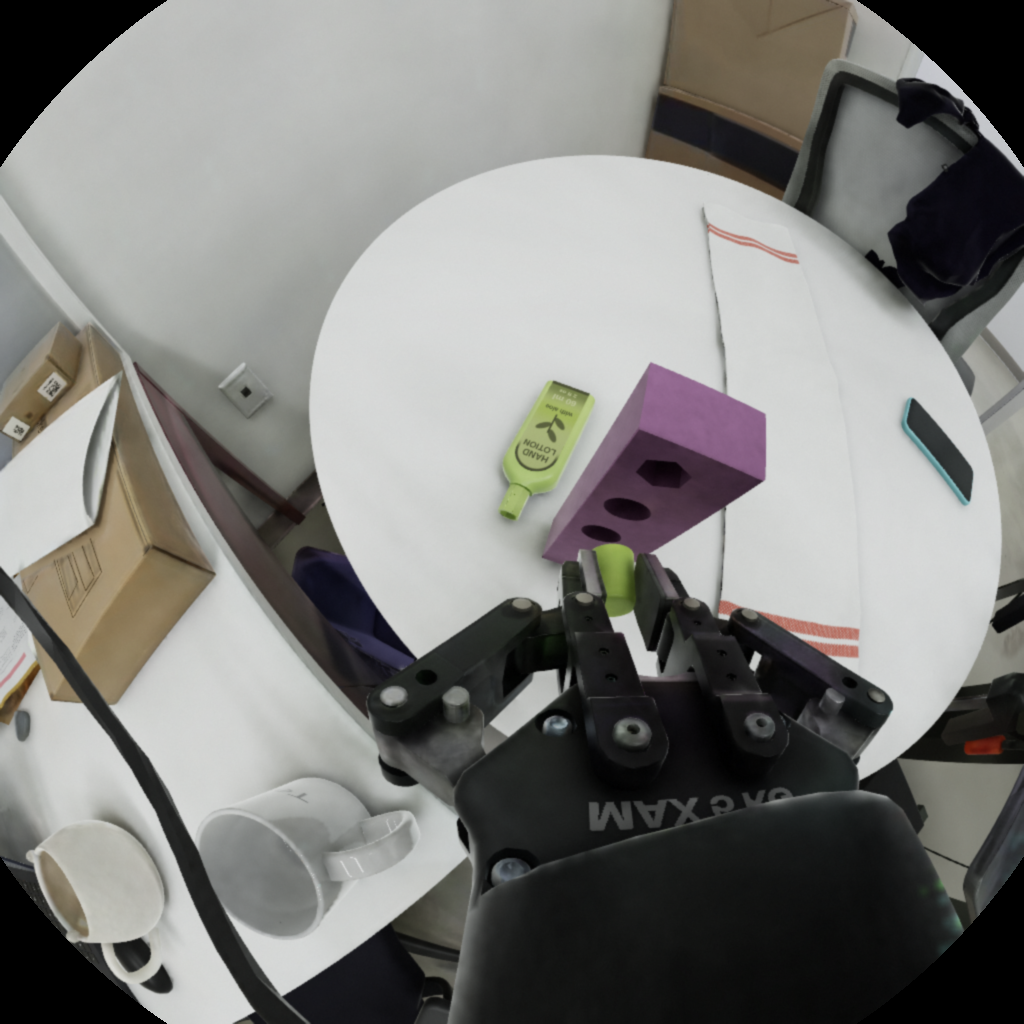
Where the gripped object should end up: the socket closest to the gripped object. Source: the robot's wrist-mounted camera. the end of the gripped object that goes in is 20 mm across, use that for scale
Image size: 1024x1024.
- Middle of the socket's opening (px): (627, 509)
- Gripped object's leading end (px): (610, 556)
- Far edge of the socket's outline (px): (624, 519)
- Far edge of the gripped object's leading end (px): (609, 568)
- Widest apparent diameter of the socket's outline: 48 px
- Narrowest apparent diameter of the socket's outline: 20 px
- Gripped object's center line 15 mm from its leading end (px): (612, 587)
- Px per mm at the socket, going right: 2.3
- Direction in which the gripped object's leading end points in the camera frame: [0.07, -0.78, 0.62]
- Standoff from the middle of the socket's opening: 21 mm
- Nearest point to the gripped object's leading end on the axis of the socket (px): (616, 554)
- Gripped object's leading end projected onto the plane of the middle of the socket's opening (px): (620, 512)
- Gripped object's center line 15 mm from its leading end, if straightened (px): (602, 590)
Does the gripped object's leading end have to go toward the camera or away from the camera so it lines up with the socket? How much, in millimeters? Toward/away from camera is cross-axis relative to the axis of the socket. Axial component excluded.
Toward, 4 mm
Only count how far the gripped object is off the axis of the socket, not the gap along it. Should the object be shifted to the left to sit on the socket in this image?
No
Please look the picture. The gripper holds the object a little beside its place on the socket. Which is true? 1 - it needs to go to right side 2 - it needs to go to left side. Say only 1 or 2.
1
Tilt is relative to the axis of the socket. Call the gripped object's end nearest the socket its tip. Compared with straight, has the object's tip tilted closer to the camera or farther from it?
Farther from the camera.
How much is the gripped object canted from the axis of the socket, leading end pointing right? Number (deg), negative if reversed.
-15
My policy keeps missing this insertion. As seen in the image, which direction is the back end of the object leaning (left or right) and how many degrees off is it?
Right, 15 degrees
